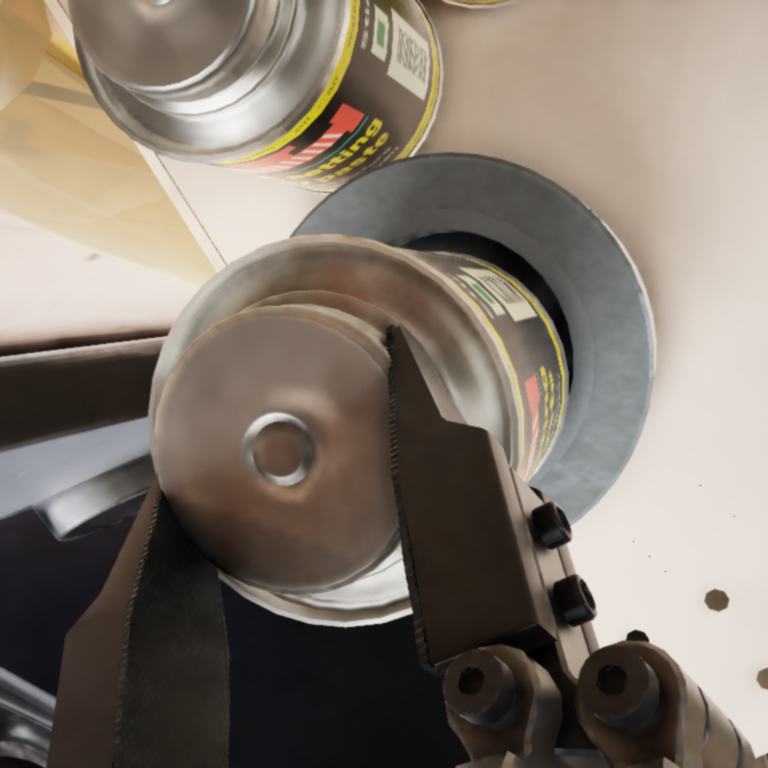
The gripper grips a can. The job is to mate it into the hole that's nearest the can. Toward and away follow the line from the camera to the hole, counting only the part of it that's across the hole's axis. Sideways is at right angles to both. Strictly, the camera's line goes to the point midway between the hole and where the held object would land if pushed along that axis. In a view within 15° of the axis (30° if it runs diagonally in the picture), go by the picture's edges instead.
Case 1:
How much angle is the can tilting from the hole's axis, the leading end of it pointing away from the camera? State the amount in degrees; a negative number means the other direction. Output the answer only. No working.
1
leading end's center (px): [435, 384]
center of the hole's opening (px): [439, 362]
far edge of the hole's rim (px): [326, 408]
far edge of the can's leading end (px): [322, 429]
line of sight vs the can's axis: 15°
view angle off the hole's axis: 15°
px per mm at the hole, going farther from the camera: 3.7
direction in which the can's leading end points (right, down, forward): [0.29, -0.11, 0.95]
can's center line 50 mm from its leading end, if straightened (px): [373, 412]
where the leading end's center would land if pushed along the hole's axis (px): [441, 381]
